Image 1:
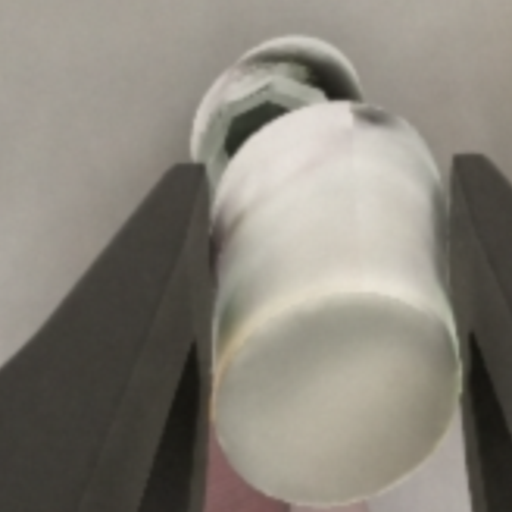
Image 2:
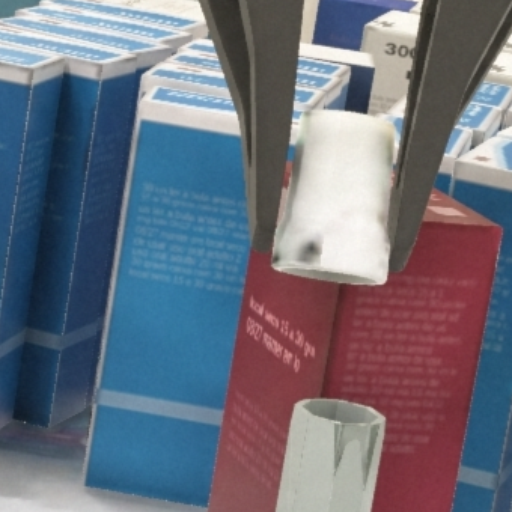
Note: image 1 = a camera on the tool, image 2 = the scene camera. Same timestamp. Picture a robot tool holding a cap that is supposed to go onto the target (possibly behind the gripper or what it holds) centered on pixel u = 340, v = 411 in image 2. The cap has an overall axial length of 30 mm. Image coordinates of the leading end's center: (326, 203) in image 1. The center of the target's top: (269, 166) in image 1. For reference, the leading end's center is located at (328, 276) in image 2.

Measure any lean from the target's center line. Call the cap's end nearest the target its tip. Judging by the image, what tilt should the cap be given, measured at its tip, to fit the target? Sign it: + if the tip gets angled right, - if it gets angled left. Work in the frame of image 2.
-2°
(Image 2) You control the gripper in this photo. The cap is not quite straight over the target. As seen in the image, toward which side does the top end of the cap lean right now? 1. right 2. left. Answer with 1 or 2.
2
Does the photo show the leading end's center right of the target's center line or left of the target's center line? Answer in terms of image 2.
Left
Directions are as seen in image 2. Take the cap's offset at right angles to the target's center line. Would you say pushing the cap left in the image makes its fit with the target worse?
Yes
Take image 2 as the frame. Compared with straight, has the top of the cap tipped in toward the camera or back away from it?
It has tipped 18 degrees back away from the camera.
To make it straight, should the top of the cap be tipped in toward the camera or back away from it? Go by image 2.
It should be tipped 18 degrees in toward the camera.
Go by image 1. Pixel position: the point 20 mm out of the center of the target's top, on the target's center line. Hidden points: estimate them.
(260, 194)
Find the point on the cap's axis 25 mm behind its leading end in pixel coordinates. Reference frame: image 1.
(335, 364)
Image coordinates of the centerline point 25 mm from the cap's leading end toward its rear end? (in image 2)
(345, 143)
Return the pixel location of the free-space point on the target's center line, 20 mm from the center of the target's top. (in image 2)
(358, 309)
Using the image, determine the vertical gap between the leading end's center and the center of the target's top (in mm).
25.3 mm
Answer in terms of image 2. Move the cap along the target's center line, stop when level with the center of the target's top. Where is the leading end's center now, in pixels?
(306, 406)
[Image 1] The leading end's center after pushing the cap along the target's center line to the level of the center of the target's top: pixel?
(326, 166)
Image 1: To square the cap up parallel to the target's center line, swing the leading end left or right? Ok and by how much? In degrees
Right, 1°
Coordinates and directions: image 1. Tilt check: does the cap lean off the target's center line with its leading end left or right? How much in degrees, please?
Left, 1°
